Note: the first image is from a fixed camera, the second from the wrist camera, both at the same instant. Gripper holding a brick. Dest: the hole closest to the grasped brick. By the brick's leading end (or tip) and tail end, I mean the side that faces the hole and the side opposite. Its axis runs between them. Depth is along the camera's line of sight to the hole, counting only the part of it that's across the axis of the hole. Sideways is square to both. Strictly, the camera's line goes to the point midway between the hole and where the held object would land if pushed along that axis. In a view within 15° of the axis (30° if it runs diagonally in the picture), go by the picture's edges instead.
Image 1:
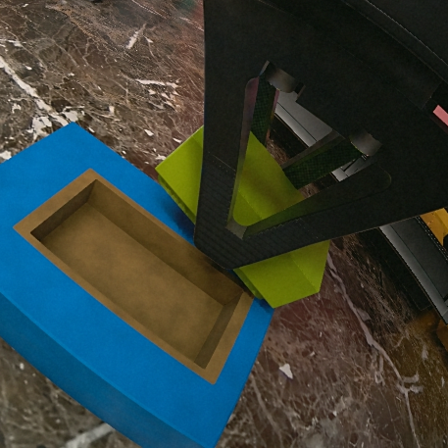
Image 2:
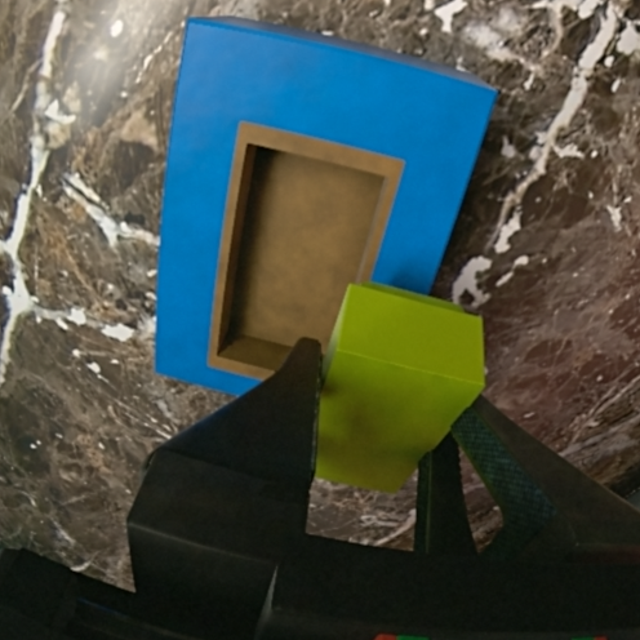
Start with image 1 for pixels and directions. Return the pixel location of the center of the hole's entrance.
(145, 266)
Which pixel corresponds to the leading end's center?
(224, 222)
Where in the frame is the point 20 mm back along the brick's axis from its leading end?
(266, 198)
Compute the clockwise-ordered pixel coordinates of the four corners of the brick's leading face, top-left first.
(153, 178), (187, 146), (279, 257), (260, 303)
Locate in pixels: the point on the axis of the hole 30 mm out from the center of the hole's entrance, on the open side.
(186, 211)
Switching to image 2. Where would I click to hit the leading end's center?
(381, 362)
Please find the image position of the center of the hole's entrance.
(291, 277)
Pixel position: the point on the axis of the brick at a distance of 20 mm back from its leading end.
(373, 425)
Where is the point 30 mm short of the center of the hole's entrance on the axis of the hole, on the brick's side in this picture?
(269, 341)
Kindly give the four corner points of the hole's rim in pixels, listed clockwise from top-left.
(246, 142), (389, 176), (330, 384), (216, 356)
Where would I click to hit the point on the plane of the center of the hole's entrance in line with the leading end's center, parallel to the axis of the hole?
(382, 340)
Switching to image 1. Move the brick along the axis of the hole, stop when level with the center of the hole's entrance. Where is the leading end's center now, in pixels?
(210, 239)
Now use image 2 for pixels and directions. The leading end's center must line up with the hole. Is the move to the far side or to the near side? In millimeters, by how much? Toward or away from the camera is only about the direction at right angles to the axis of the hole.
Near side, 16 mm
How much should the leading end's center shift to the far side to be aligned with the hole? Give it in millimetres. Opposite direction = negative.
-16
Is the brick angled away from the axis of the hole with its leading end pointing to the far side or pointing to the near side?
Near side
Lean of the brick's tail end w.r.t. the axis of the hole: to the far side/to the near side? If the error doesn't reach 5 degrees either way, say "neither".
Far side
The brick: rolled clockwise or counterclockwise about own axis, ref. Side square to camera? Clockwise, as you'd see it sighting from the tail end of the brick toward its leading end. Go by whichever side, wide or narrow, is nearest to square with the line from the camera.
Clockwise
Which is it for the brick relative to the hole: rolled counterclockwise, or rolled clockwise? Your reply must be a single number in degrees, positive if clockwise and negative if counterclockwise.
2
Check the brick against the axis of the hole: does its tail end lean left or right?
Left
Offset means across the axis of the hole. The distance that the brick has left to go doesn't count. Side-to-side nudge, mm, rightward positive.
-28 mm
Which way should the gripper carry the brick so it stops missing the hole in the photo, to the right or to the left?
It should carry it to the left.
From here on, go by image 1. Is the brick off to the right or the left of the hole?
It's off to the right.
